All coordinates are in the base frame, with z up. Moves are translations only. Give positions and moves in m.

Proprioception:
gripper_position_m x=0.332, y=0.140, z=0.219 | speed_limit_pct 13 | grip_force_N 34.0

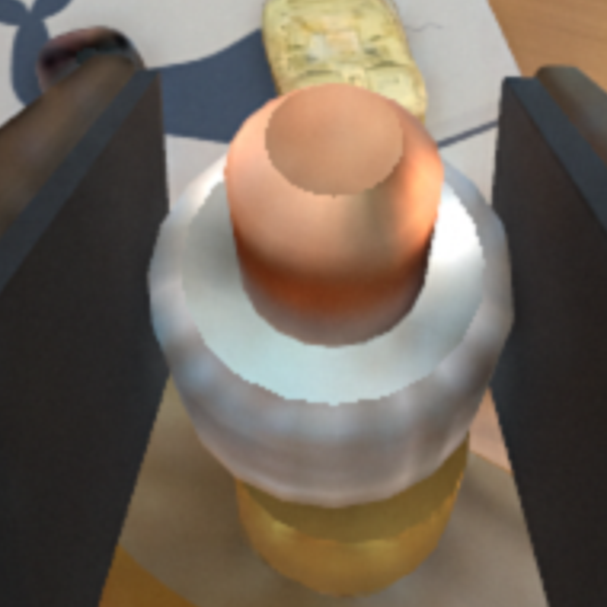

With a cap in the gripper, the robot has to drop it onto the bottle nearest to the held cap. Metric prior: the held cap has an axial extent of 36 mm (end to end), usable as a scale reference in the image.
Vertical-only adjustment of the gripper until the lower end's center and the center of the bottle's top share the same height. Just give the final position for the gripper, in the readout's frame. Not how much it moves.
x=0.332, y=0.140, z=0.212
